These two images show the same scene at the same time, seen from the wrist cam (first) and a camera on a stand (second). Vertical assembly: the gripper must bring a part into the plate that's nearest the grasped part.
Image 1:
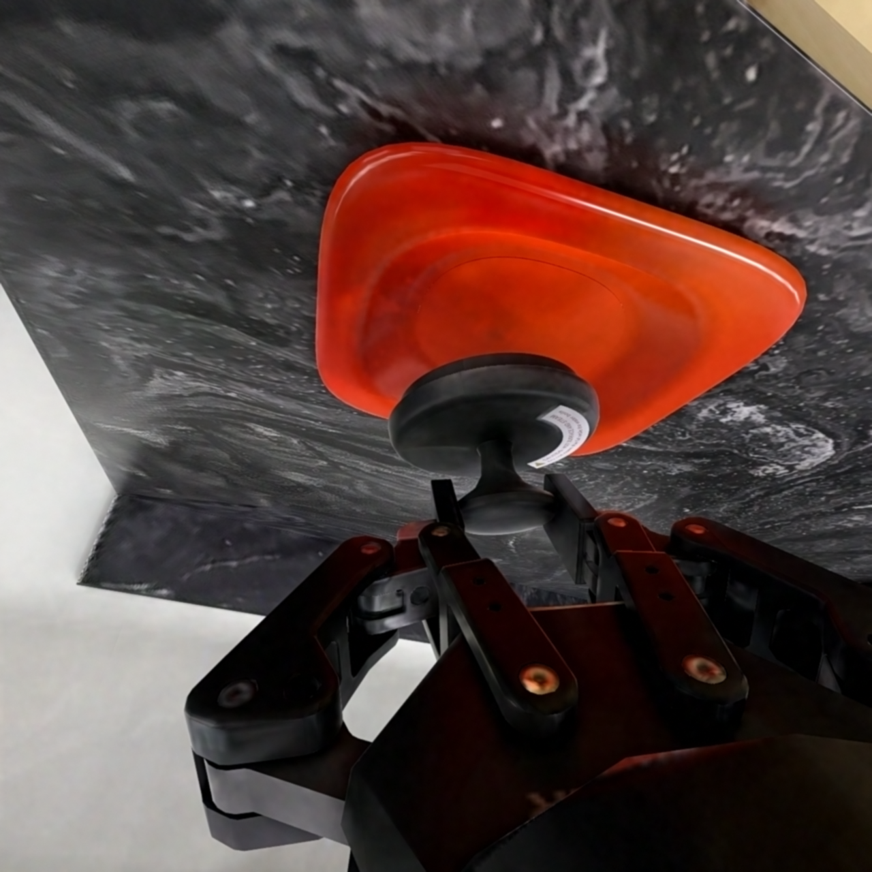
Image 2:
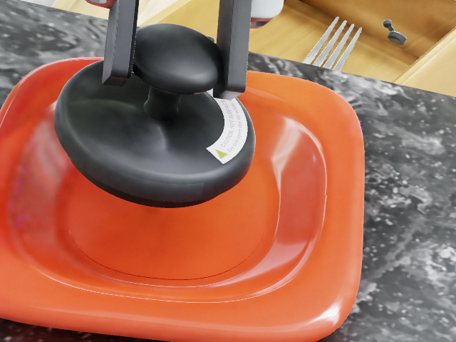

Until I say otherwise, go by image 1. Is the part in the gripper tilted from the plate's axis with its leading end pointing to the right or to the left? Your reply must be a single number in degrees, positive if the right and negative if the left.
-11.7
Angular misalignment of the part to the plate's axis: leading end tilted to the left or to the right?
left
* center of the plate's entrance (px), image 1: (511, 365)
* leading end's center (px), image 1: (489, 404)
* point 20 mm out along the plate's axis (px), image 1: (507, 411)
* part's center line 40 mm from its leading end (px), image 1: (502, 508)
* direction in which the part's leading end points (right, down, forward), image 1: [-0.07, -0.90, 0.42]
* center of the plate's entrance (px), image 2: (169, 177)
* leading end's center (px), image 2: (151, 145)
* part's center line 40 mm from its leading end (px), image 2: (174, 60)
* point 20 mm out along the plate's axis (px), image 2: (169, 138)
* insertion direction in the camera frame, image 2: [-0.05, 0.73, 0.68]
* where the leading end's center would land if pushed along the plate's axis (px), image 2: (151, 179)
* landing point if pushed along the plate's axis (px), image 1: (493, 364)
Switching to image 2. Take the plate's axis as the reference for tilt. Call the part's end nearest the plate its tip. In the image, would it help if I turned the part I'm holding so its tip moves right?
Yes
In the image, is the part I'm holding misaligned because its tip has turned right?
No
